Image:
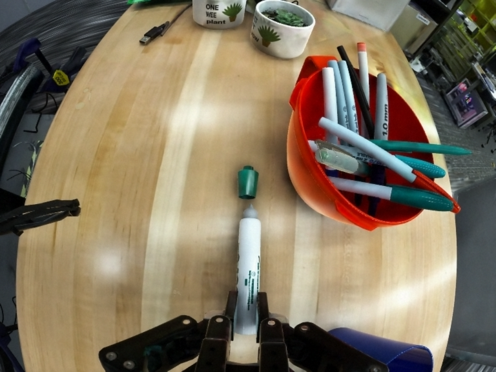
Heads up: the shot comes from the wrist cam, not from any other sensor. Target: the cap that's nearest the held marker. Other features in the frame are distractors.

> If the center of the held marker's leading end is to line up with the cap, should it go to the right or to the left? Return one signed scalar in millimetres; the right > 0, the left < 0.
-3.5
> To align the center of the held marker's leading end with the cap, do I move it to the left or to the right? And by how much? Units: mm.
3.5 mm left
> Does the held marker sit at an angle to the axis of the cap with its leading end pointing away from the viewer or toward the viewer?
away
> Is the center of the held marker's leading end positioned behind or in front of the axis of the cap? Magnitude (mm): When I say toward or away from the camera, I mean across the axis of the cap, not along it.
Hard to tell from this view: somewhere between 4.0 mm in front and 11.0 mm behind. I'd look again from closer, or from another side.
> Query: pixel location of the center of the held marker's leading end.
x=250, y=203
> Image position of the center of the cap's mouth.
x=247, y=197
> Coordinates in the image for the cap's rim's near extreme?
x=247, y=195
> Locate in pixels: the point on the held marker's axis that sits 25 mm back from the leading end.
x=249, y=232
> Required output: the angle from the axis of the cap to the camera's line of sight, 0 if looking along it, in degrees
76
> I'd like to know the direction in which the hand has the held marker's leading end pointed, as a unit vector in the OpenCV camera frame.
[0.04, -0.90, 0.44]
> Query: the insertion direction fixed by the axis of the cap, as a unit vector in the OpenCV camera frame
[0.04, -0.95, 0.30]
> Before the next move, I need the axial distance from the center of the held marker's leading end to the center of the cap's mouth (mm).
5.7
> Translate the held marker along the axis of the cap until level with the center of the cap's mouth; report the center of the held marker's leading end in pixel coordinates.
x=251, y=197
